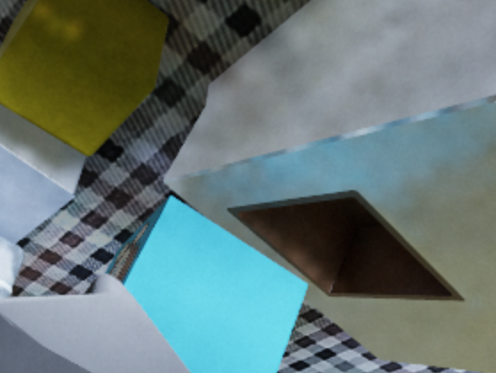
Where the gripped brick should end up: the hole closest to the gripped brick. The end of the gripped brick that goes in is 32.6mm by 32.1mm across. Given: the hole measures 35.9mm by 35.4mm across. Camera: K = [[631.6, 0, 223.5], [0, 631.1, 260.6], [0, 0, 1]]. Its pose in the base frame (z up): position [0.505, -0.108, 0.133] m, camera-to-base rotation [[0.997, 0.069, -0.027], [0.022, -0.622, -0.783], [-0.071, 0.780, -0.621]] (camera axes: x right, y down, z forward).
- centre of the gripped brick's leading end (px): [206, 265]
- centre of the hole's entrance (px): [340, 252]
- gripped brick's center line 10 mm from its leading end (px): [187, 305]
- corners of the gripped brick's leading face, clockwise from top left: [168, 192], [309, 283], [236, 321], [117, 249]
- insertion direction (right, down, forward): [0.42, -0.84, 0.34]
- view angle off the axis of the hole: 65°
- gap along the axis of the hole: 17 mm
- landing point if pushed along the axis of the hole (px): [239, 200]
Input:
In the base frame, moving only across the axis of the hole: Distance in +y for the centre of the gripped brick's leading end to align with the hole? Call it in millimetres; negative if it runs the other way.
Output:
-7
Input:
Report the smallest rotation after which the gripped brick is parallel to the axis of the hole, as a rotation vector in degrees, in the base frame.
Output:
[8, -4, 2]
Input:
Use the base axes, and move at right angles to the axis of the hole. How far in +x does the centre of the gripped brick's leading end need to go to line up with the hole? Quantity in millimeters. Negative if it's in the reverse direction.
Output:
23
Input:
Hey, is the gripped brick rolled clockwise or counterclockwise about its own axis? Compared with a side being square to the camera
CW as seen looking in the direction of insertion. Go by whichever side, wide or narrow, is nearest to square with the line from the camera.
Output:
clockwise
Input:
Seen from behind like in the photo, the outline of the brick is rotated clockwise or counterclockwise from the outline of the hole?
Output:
counterclockwise
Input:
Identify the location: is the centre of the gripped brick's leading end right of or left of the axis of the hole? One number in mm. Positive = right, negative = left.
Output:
-25
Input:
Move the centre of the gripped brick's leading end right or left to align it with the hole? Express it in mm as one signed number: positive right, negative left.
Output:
25
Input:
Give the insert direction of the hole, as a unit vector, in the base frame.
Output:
[0.35, 0.26, -0.90]
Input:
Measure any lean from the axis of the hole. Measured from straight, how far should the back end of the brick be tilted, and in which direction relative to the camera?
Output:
9°, away from the camera
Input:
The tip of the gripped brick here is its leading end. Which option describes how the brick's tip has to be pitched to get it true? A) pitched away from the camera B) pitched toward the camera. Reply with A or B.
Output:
B
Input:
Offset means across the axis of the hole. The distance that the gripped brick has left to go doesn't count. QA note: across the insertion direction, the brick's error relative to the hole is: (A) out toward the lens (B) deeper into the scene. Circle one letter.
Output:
A
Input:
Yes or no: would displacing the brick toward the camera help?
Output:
No
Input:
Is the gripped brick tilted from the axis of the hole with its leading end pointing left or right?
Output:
left
